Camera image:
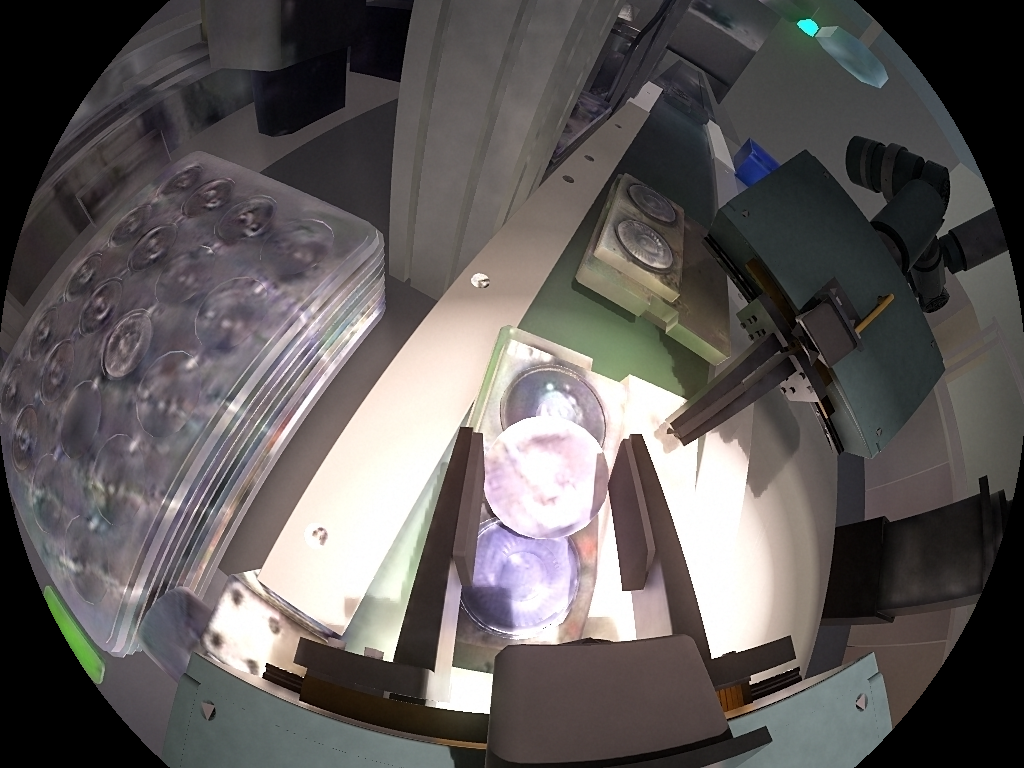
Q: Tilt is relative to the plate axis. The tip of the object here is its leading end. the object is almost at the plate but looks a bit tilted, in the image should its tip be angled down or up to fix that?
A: its tip should be angled up.
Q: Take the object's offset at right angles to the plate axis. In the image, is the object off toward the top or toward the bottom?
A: Top
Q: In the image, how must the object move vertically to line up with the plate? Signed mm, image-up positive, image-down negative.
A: -6.6 mm
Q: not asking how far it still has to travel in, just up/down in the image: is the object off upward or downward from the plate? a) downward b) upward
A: b
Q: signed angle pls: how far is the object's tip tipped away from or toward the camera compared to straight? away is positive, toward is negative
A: +15°
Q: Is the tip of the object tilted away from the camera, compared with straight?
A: Yes
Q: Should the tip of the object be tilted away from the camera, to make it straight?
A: No
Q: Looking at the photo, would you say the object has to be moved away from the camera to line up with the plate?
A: Yes
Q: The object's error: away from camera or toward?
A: Toward the camera.
